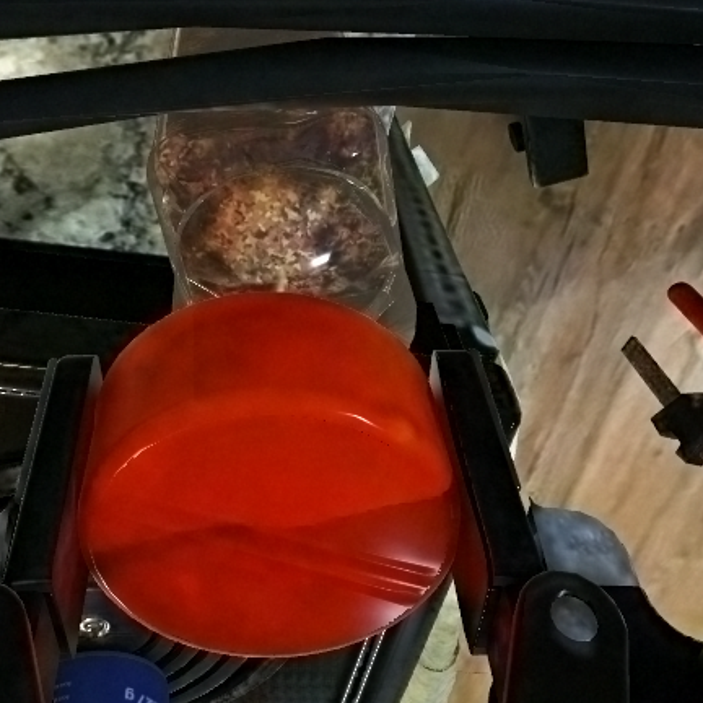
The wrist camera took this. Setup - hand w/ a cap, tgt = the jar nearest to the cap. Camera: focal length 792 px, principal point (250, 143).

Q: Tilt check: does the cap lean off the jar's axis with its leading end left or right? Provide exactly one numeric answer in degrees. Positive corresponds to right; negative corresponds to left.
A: +1
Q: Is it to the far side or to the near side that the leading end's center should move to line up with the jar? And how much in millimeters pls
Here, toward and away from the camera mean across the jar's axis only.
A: 5.7 mm to the far side
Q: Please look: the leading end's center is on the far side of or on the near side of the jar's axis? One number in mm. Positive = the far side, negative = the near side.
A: -5.7
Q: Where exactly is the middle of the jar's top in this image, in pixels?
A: (293, 327)
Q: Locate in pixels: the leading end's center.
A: (265, 426)
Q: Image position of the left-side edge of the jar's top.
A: (169, 336)
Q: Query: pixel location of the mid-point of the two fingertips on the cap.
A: (262, 374)
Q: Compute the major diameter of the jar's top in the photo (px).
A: 246
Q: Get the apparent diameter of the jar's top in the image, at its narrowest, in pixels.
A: 193
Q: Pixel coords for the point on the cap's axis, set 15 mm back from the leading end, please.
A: (268, 503)
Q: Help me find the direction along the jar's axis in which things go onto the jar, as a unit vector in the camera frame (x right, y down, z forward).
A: [-0.02, -0.46, 0.89]
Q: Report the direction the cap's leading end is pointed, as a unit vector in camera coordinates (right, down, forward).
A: [-0.01, -0.45, 0.89]
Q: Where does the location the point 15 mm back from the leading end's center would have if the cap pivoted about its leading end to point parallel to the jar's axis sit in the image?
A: (269, 504)
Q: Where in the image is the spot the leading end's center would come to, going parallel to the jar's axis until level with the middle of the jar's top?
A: (259, 307)
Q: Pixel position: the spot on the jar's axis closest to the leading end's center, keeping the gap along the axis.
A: (306, 448)
